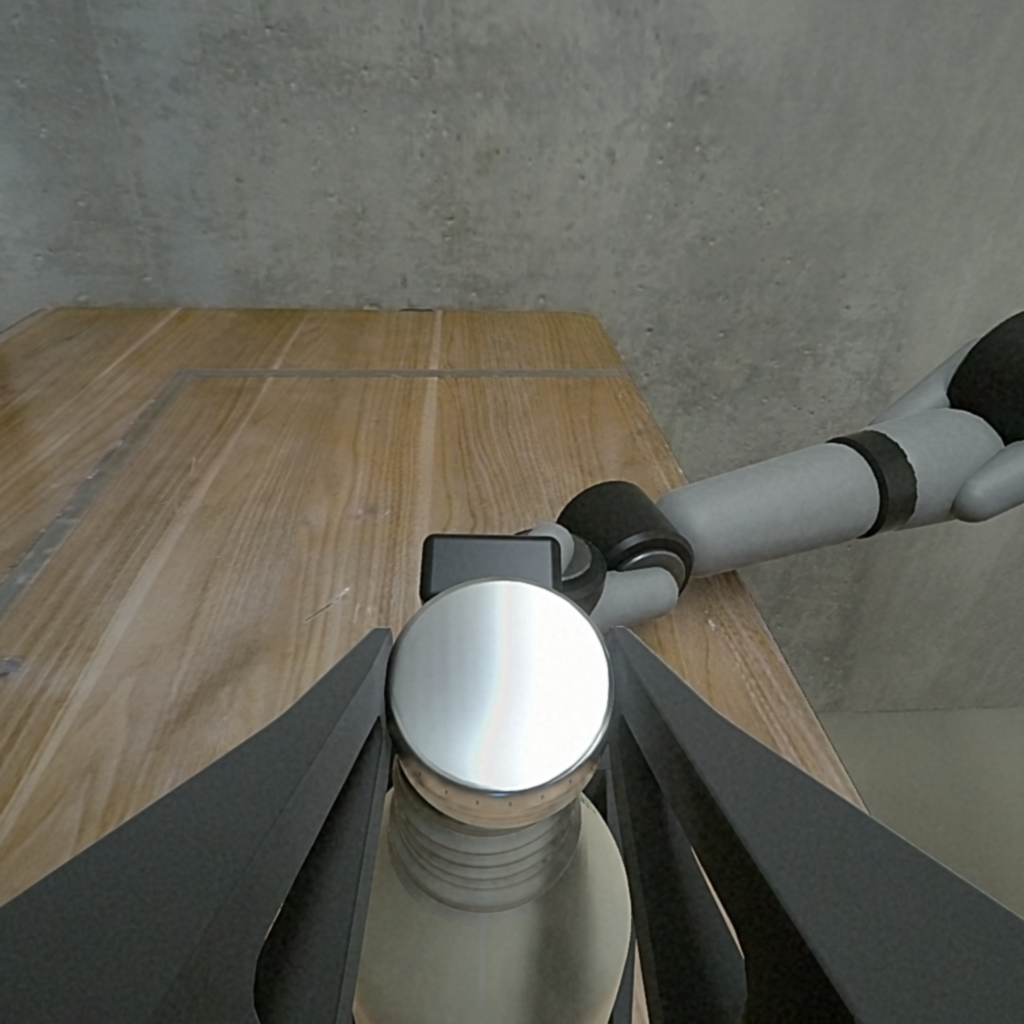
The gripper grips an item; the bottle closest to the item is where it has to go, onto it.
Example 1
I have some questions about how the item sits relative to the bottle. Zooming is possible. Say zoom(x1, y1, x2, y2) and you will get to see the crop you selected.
zoom(310, 540, 650, 880)
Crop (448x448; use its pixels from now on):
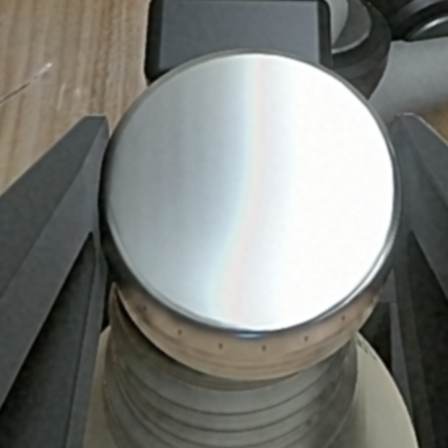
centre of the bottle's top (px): (233, 267)
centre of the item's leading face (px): (250, 226)
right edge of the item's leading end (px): (391, 229)
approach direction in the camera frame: [-0.03, 0.83, 0.56]
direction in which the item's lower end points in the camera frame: [-0.02, 0.60, 0.80]
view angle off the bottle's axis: 36.9°
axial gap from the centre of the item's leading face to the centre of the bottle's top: 7.4 mm
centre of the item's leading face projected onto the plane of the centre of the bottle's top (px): (249, 261)
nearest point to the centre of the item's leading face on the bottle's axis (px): (234, 232)

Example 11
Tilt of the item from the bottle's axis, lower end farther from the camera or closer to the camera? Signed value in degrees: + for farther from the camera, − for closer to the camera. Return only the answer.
19.4

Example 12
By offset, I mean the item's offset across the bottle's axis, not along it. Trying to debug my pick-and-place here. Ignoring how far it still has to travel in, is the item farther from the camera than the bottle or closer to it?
Farther

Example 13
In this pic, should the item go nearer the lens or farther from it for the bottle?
Nearer
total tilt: 19.4°
